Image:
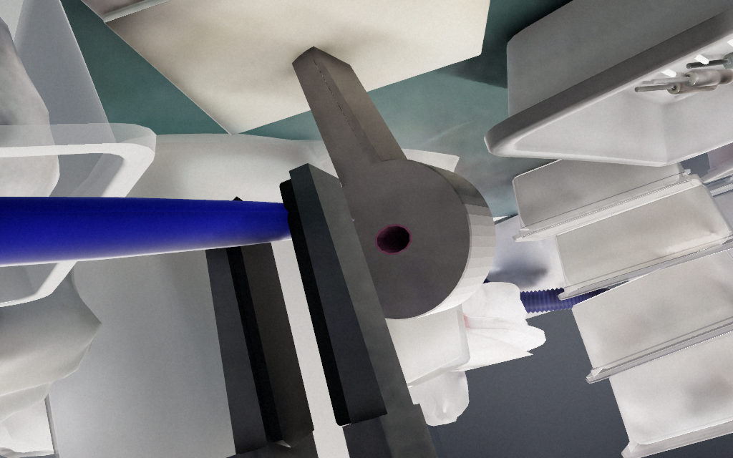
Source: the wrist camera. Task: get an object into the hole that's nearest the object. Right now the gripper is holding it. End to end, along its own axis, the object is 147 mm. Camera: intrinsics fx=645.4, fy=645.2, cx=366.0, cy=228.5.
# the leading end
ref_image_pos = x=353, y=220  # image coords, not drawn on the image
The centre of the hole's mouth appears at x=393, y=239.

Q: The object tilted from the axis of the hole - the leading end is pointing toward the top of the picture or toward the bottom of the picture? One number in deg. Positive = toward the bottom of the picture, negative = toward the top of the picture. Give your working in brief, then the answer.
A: Leading end at x=353, y=220
50 mm back along its center line: x=257, y=223
If it were straight, that would be at x=228, y=212
The difference has a component of 10.2 px toward the bottom of the picture
At about 5.39 px/mm, that's 10.2 / 5.39 = 1.9 mm
Its tail end leans asin(1.9 / 50) = 2° that way, so its leading end points toward the top of the picture
Answer: -2
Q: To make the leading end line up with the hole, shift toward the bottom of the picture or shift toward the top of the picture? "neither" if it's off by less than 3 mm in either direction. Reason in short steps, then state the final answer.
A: Leading end at x=353, y=220, hole at x=393, y=239
Gap along the axis ≈ 25.0 mm
Pushed straight in, it lands at x=393, y=222
Its miss has a component of 16.9 px toward the top of the picture
Scale that way ≈ 3.43 px/mm
Offset = 16.9 / 3.43 = 4.9 mm
Answer: Down
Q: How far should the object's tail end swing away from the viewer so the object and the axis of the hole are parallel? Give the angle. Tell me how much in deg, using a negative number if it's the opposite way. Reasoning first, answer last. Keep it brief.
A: If it were straight, the object would be seen about 28° from end-on
It's seen about 21° from end-on
Its tail end leans 28 - 21 = 7° toward the viewer, so its leading end points away from the viewer
Answer: 7
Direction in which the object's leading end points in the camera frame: [0.33, -0.03, 0.94]
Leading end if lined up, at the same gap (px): x=352, y=239
